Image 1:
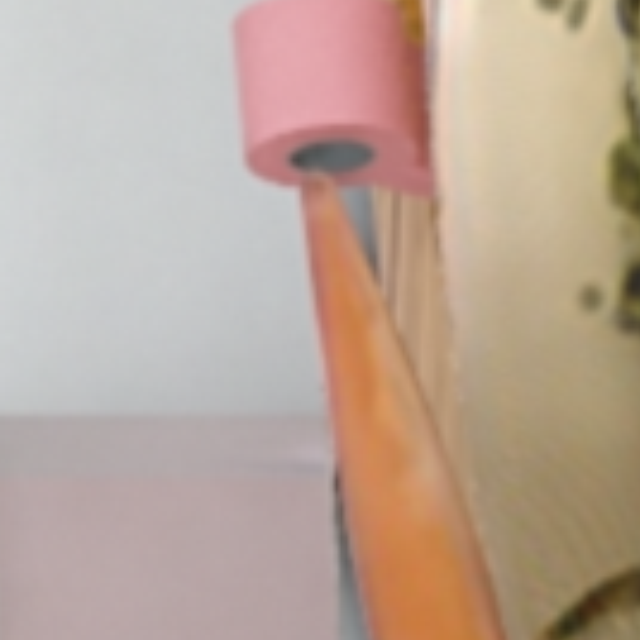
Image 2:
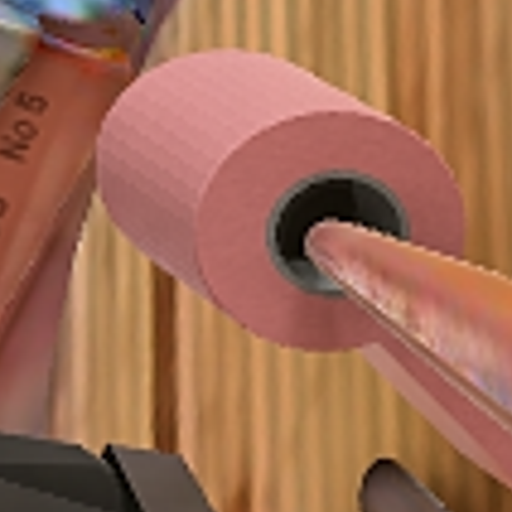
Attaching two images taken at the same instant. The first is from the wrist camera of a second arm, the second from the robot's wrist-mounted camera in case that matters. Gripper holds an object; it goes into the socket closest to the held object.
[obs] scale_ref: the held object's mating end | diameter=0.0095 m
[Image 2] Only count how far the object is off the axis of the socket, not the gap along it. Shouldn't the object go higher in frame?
No

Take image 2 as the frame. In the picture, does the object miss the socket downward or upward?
It misses upward in the picture.

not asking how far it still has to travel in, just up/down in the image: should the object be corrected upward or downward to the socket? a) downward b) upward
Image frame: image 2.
a

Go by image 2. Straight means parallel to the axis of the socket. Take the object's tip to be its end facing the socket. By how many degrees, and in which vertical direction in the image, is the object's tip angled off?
7° up

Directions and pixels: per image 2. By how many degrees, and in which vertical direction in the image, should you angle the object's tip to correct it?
7° down

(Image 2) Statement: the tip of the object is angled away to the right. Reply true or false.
false

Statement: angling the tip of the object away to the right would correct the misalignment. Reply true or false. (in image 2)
true

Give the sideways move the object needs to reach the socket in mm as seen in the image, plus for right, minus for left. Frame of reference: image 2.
+3.2 mm

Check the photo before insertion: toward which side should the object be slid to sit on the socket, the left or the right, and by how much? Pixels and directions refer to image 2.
The right, 3.2 mm
